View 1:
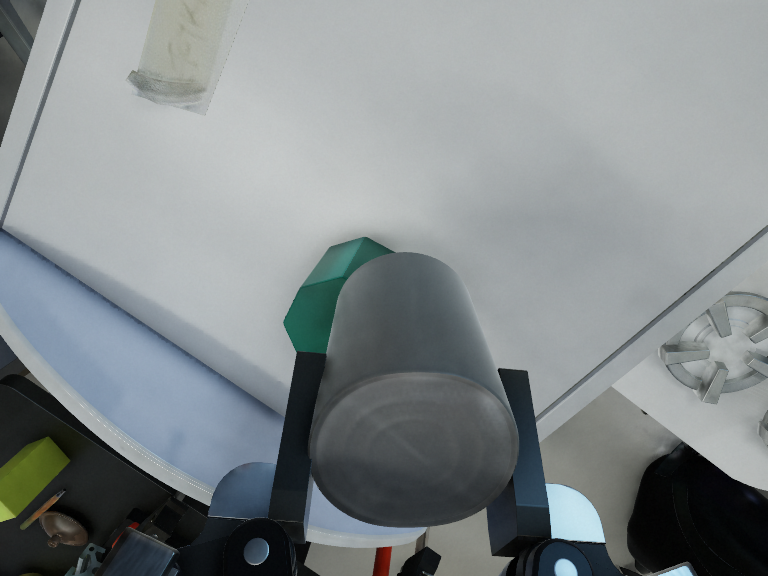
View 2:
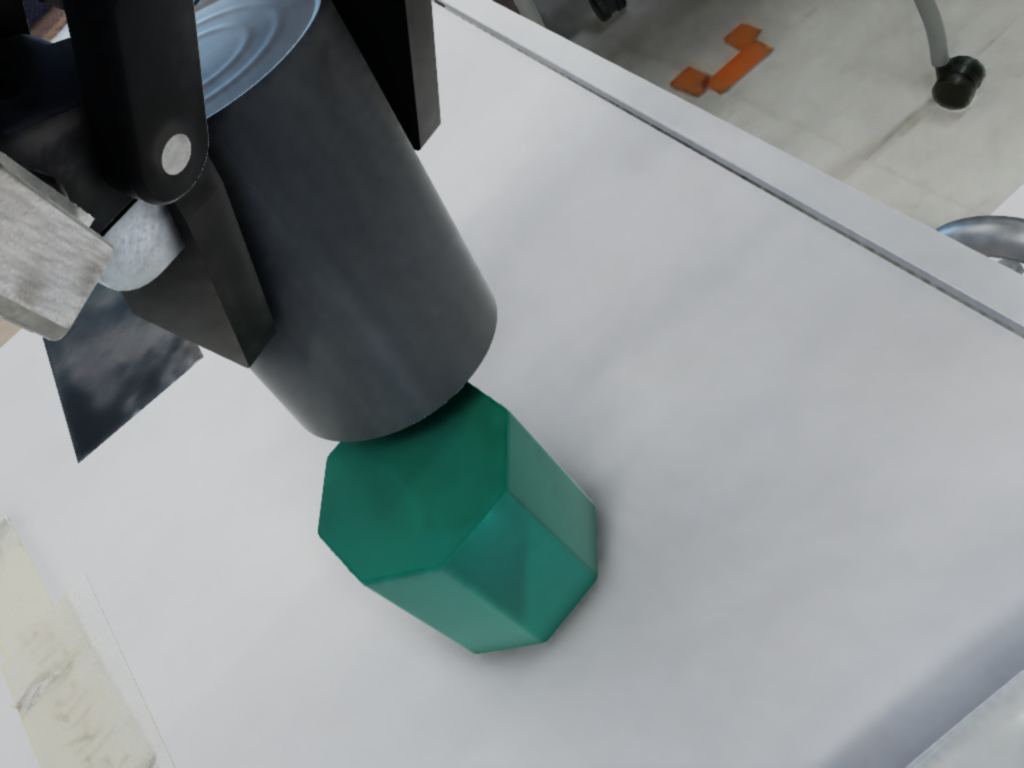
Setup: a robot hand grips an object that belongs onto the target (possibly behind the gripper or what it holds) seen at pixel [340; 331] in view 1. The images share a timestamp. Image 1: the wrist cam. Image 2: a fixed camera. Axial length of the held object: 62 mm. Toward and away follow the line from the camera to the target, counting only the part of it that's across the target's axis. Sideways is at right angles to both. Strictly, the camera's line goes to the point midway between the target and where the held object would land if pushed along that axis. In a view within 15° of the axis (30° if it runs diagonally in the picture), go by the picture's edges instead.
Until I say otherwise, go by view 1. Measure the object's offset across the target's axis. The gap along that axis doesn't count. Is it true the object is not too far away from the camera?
Yes
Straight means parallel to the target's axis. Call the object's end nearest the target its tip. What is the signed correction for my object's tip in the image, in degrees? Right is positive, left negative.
8.4°
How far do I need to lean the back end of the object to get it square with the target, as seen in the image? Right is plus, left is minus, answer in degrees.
-8.4°
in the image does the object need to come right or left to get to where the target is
left
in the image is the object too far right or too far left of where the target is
too far right
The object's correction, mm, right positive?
-18 mm
